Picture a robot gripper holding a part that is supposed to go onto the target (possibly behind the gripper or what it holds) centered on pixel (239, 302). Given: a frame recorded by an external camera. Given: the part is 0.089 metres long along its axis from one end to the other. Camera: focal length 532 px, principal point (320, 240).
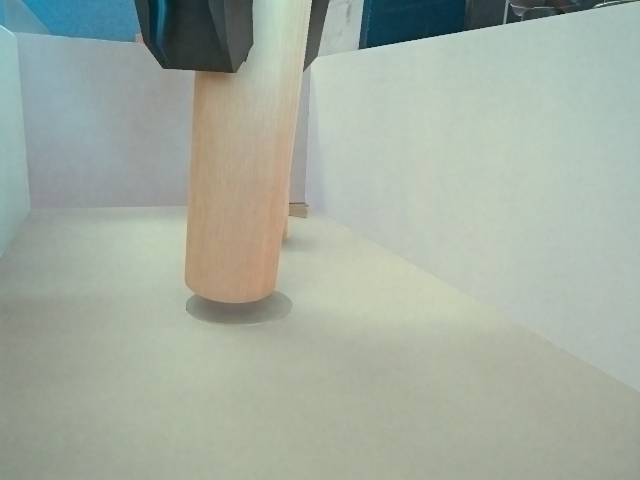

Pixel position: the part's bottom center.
(230, 281)
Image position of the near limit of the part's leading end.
(229, 303)
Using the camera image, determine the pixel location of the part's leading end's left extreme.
(184, 278)
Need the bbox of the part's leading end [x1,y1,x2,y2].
[184, 261, 275, 304]
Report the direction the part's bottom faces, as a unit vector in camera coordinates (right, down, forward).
[-0.14, 0.91, 0.38]
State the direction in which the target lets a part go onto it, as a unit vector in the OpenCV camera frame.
[-0.05, 0.97, 0.25]
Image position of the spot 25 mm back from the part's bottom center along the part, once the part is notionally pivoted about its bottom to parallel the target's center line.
(231, 204)
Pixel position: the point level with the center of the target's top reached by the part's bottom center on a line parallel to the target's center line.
(230, 300)
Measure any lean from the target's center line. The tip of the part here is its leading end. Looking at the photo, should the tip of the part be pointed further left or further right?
It should be pointed further right.
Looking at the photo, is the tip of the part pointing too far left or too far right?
It's pointing too far left.
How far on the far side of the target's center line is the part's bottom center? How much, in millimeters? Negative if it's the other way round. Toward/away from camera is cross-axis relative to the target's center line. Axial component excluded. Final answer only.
2.1
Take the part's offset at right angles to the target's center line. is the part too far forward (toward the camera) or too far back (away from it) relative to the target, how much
too far back, 2.1 mm
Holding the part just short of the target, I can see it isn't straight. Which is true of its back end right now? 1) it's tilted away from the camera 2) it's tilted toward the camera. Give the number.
2
